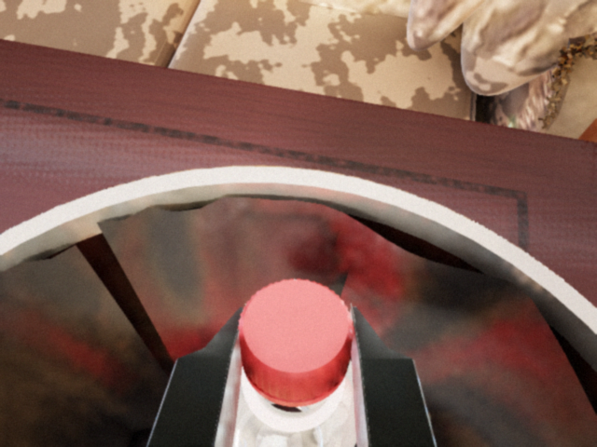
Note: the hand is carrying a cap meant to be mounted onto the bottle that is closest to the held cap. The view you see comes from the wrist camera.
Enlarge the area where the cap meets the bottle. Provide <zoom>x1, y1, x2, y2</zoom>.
<zoom>200, 217, 430, 447</zoom>
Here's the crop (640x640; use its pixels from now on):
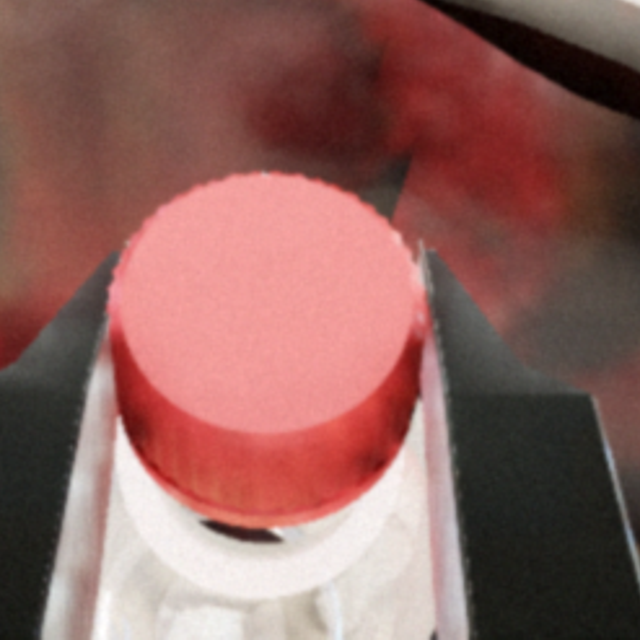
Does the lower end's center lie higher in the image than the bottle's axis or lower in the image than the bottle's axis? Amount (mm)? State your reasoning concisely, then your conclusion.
Lower end at (266, 381), bottle at (260, 441)
Gap along the axis ≈ 16.8 mm
Pushed straight on, it lands at (259, 421)
Its miss has a component of 20.1 px up in the image
Scale that way ≈ 9.01 px/mm
Offset = 20.1 / 9.01 = 2.2 mm
=> higher, 2.2 mm
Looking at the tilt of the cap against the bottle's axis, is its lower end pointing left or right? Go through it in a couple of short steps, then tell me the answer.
Lower end at (266, 381)
10 mm back along its center line: (266, 334)
If it were straight, that would be at (271, 354)
The difference has a component of 5.3 px left
At about 10.31 px/mm, that's 5.3 / 10.31 = 0.5 mm
Its back end leans asin(0.5 / 10) = 3° that way, so its lower end points right
=> right
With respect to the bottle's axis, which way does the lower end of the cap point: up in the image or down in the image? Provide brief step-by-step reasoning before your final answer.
Lower end at (266, 381)
10 mm back along its center line: (266, 334)
If it were straight, that would be at (271, 354)
The difference has a component of 20.3 px up in the image
At about 10.16 px/mm, that's 20.3 / 10.16 = 2.0 mm
Its back end leans asin(2.0 / 10) = 12° that way, so its lower end points down in the image
=> down
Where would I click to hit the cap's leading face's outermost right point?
(415, 380)
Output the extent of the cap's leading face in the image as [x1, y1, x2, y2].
[118, 253, 415, 529]
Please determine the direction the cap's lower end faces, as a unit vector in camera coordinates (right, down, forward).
[0.00, 0.65, 0.76]
